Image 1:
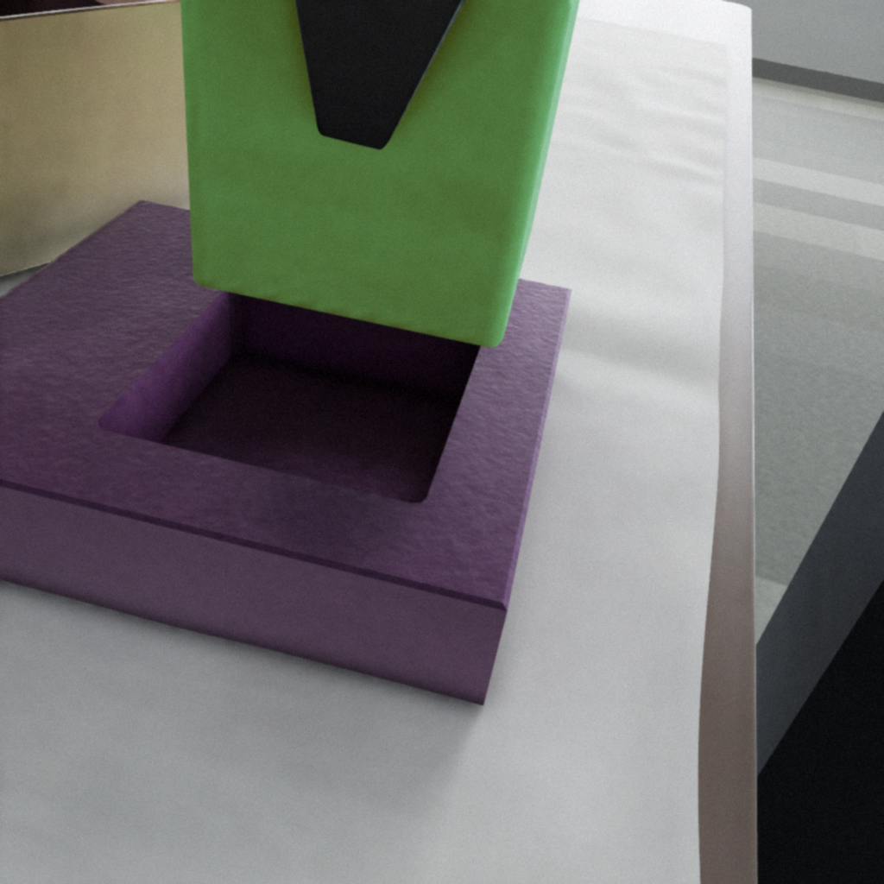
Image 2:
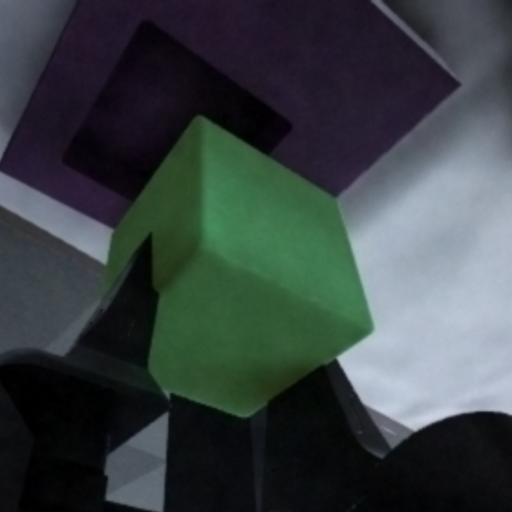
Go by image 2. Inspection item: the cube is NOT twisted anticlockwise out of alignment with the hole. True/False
False
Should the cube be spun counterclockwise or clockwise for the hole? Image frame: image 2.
Clockwise
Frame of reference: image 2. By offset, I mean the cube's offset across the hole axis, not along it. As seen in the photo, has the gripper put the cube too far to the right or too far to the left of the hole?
It has put it too far to the right.
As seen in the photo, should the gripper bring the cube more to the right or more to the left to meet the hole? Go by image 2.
It should bring it more to the left.
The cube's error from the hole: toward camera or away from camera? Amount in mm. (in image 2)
Away from camera, 19.3 mm.
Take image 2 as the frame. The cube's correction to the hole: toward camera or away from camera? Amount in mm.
Toward camera, 19.3 mm.
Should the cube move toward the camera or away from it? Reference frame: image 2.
toward
